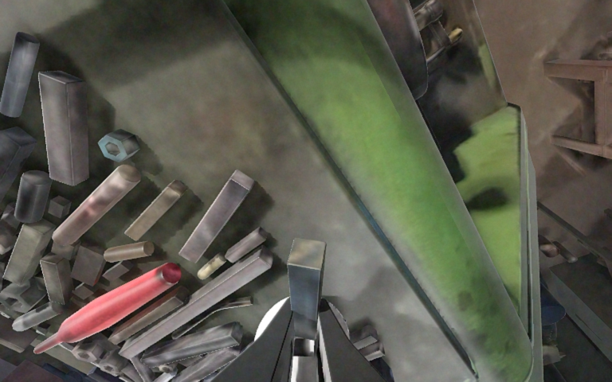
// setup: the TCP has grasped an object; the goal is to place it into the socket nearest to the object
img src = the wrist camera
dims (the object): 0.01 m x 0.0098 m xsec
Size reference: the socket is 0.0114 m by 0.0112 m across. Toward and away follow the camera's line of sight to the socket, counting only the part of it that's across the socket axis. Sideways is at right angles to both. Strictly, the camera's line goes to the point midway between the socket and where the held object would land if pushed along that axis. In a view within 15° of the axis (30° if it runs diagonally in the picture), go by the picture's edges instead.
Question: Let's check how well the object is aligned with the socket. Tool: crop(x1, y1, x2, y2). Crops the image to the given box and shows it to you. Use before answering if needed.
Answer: crop(250, 270, 350, 370)
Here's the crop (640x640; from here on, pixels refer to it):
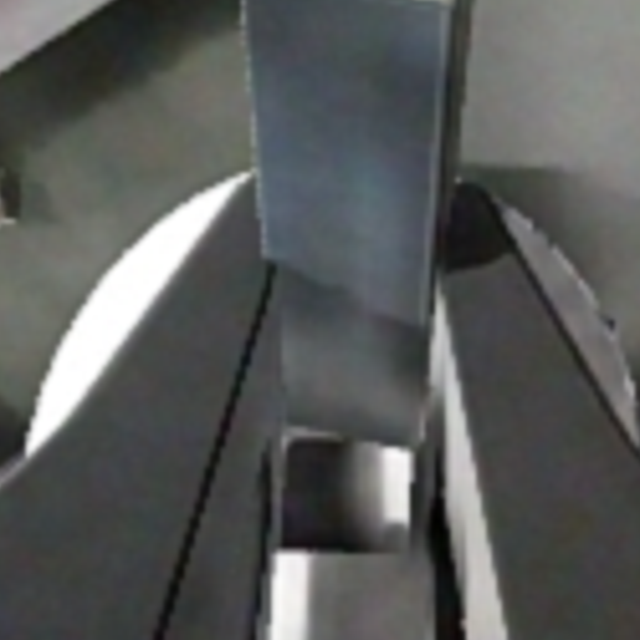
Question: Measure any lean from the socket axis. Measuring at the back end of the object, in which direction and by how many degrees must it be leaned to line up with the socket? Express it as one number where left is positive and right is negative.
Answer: +6°
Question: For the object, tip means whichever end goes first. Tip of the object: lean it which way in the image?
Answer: Right
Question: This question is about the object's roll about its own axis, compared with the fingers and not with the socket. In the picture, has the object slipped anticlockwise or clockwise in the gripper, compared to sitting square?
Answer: clockwise
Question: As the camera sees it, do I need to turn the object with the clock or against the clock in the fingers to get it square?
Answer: against
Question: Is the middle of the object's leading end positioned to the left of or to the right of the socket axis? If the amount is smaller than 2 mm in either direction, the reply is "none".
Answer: right
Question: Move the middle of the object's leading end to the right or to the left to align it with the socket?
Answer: left
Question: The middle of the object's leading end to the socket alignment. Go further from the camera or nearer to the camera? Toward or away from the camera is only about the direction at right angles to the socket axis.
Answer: nearer
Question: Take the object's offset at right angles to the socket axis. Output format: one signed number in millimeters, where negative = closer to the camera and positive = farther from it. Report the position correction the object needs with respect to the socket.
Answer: -3.4
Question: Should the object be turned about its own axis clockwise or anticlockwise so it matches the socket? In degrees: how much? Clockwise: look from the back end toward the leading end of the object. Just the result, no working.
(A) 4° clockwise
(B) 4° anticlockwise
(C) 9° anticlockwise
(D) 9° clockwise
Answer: C
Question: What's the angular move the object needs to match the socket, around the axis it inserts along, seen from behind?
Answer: 9 degrees counterclockwise
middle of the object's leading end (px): (361, 364)
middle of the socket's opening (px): (329, 458)
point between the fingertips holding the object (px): (361, 254)
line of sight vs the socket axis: 17°
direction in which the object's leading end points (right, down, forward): [0.00, 0.72, 0.69]
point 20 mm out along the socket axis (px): (291, 357)
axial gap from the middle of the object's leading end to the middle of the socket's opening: 4.4 mm
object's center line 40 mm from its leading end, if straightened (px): (282, 100)
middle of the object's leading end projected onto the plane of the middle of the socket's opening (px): (368, 385)
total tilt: 6°
